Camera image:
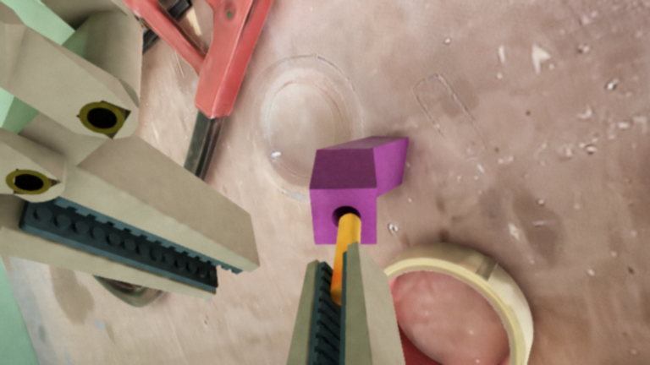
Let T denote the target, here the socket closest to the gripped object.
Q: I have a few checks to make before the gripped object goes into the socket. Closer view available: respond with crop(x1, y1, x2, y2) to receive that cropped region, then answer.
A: crop(300, 170, 400, 270)
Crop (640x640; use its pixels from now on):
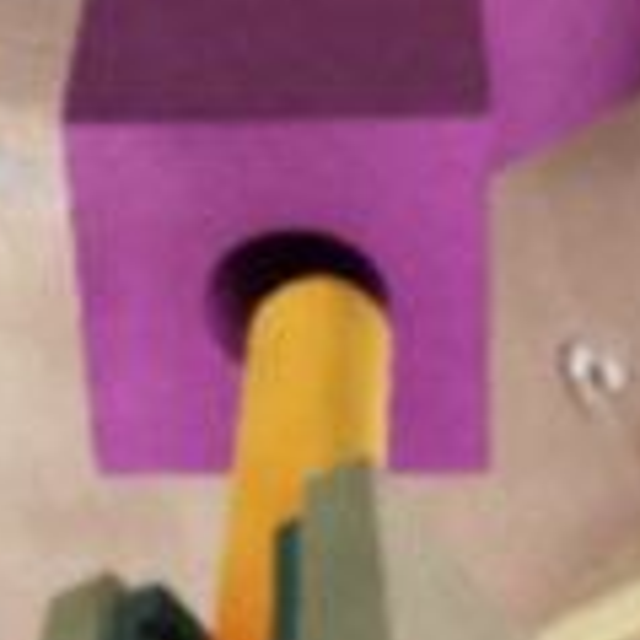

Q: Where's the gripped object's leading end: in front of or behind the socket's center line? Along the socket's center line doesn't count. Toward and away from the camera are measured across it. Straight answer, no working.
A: in front

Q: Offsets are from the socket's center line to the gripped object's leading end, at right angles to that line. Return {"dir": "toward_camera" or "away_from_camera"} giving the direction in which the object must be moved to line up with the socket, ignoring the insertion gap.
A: {"dir": "away_from_camera"}

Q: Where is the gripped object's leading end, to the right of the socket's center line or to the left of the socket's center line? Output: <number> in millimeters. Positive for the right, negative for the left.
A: 2

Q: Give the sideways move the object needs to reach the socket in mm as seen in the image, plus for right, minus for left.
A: -2 mm

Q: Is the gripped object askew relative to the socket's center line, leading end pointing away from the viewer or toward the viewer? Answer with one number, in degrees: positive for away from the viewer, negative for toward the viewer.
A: 1

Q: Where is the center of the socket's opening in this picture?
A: [296, 306]

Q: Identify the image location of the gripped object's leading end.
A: [322, 315]

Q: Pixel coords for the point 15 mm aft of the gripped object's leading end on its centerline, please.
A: [310, 456]

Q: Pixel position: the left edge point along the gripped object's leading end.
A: [262, 311]

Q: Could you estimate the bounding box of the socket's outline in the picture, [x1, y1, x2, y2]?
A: [202, 229, 389, 381]

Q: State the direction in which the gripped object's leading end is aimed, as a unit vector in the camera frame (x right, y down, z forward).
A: [0.11, -0.49, 0.86]

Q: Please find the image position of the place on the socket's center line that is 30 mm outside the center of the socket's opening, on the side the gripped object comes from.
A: [286, 612]

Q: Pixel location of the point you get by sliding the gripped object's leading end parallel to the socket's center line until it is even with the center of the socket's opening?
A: [322, 272]
